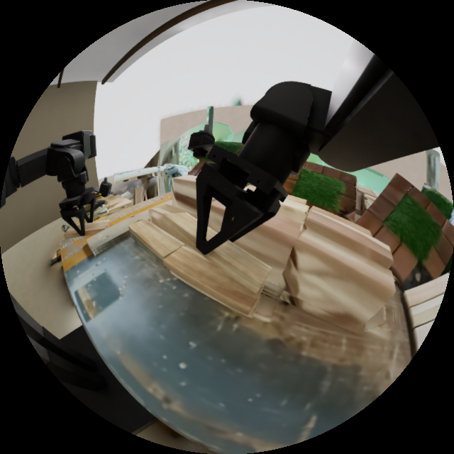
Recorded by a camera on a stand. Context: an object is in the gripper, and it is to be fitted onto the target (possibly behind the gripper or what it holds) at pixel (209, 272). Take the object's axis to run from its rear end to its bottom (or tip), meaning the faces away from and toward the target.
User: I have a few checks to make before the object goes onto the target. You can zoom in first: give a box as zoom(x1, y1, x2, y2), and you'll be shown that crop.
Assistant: zoom(120, 170, 290, 340)
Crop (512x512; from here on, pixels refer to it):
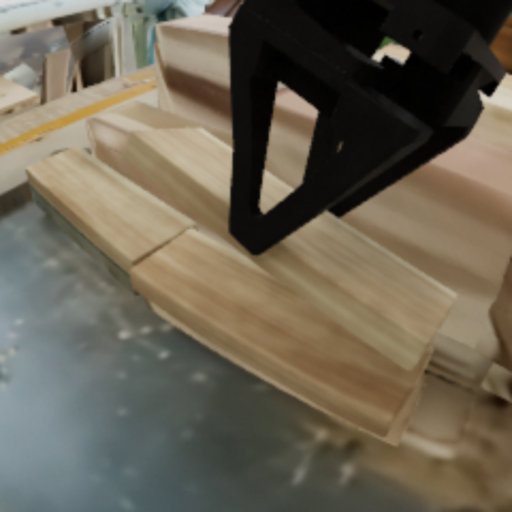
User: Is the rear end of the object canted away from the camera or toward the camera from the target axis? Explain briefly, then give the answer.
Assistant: Bottom at (275, 239)
10 mm back along its center line: (284, 219)
If it were straight, that would be at (275, 220)
The difference has a component of 2.2 px away from the camera
At about 1.48 px/mm, that's 2.2 / 1.48 = 1.5 mm
Its rear end leans asin(1.5 / 10) = 9° that way, so its bottom points toward the camera
Final answer: away
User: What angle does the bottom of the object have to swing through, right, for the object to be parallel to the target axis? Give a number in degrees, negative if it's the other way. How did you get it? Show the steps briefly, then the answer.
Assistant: Bottom at (275, 239)
10 mm back along its center line: (284, 219)
If it were straight, that would be at (275, 220)
The difference has a component of 8.8 px right
At about 2.5 px/mm, that's 8.8 / 2.5 = 3.5 mm
Its rear end leans asin(3.5 / 10) = 20° that way, so its bottom points left
Final answer: 20
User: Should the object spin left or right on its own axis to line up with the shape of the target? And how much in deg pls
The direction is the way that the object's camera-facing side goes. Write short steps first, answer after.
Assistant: Across its bottom, its midline runs from (159, 154) to (428, 344)
Matched to the target, that would run from (157, 154) to (429, 342)
So it's rolled about 1° left
Final answer: right, 1°
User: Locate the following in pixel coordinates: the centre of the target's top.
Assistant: (269, 309)
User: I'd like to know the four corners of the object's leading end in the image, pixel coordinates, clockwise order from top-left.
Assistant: (121, 157), (192, 150), (442, 320), (409, 374)
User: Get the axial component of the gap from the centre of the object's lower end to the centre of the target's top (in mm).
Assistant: 41.4 mm
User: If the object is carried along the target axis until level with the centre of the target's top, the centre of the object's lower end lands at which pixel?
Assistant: (274, 309)
